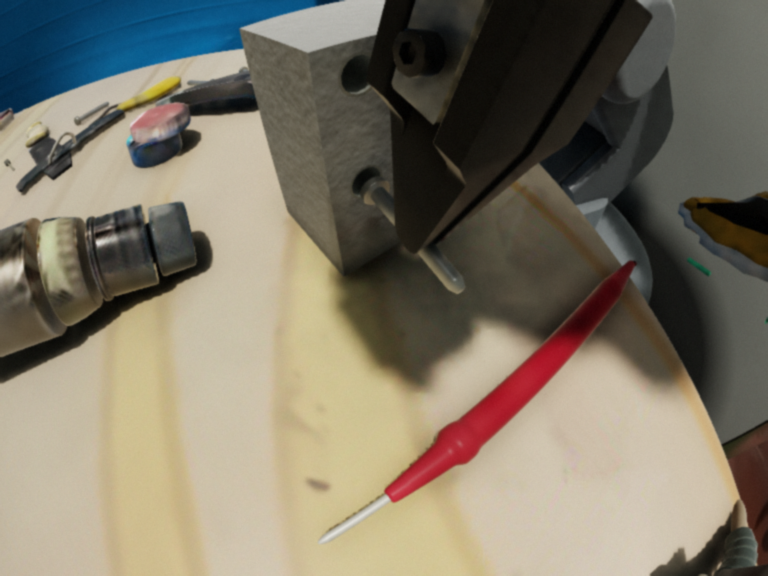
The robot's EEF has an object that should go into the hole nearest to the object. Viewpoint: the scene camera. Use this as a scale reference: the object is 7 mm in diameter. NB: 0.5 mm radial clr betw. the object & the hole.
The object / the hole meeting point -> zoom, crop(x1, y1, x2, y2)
crop(300, 140, 460, 300)
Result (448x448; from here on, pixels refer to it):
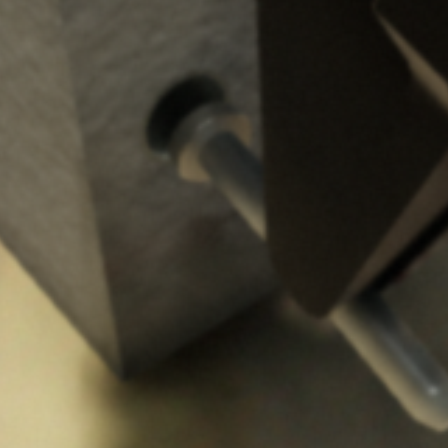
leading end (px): (197, 127)
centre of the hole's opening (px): (186, 118)
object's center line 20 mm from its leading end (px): (347, 298)
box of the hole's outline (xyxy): [145, 75, 224, 158]
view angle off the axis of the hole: 50.2 degrees
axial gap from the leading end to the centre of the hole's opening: 0.22 cm
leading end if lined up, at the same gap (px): (201, 130)
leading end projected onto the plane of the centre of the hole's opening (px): (181, 114)

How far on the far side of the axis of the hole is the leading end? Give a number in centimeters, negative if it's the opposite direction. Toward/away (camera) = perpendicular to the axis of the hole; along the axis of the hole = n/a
-0.07

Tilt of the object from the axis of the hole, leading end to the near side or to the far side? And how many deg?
3.3 degrees to the near side

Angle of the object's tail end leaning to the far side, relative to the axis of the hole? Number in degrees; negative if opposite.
+3.3

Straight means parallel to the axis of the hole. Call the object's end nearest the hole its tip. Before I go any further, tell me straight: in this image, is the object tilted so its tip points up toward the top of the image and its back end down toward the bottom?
Yes
